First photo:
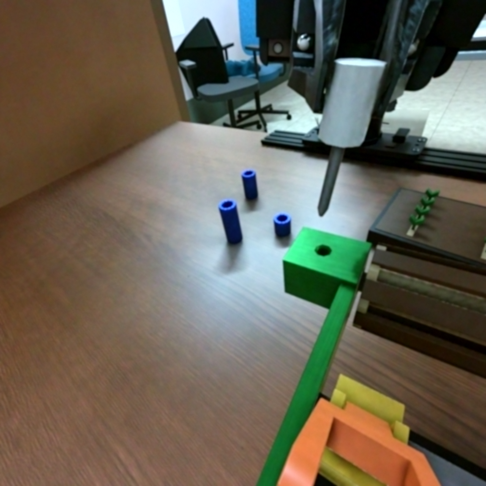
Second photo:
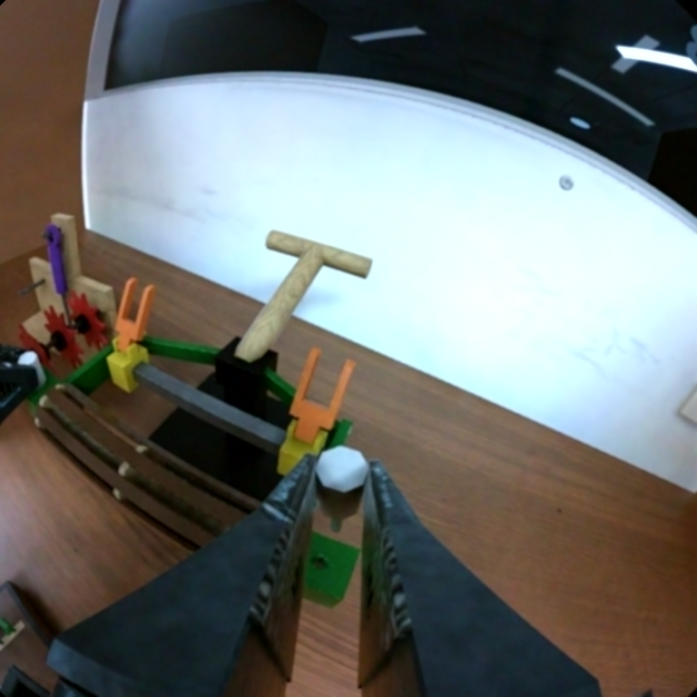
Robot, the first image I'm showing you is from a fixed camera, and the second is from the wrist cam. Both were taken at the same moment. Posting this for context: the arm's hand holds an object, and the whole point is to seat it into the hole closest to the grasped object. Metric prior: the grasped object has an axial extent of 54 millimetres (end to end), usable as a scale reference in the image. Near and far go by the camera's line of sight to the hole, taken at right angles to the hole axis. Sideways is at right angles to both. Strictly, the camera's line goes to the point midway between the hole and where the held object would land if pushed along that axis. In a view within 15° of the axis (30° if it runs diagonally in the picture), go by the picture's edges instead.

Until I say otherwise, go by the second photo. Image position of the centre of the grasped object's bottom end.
(335, 531)
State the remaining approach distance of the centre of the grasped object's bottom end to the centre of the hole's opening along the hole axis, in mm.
26.2 mm
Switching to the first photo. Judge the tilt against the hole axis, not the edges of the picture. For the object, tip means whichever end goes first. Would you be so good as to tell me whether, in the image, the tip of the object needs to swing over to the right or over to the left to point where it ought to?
It needs to swing 8° over to the right.
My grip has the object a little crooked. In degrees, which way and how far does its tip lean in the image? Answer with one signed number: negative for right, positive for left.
8°
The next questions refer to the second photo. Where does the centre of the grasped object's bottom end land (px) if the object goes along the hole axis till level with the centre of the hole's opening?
(325, 551)
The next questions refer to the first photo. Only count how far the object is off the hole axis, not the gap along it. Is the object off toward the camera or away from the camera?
toward the camera
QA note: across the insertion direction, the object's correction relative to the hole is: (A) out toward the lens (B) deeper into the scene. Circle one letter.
B
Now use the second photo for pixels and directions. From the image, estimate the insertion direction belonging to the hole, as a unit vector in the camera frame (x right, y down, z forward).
[-0.21, 0.79, 0.57]
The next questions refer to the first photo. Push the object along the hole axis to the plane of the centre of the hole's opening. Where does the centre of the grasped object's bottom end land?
(317, 258)
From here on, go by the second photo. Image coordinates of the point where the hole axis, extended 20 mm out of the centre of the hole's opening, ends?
(327, 548)
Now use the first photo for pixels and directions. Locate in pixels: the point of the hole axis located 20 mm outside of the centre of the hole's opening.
(325, 219)
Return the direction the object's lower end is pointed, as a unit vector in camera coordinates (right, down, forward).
[-0.01, 0.75, 0.66]
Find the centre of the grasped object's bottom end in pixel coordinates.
(320, 216)
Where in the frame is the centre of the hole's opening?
(323, 250)
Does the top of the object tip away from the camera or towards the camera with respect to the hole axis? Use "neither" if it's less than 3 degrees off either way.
away
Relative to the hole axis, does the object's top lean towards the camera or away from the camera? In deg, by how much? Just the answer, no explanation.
away, 4 degrees
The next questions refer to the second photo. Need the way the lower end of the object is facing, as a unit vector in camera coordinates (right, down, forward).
[-0.07, 0.77, 0.64]
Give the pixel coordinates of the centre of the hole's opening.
(320, 561)
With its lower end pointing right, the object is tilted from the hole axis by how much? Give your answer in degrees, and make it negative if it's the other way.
6
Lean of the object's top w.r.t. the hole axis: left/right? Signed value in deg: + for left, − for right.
6
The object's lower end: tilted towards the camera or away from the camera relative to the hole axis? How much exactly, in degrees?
away, 7 degrees
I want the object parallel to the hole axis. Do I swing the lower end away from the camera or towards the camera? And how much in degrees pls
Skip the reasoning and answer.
towards, 7 degrees
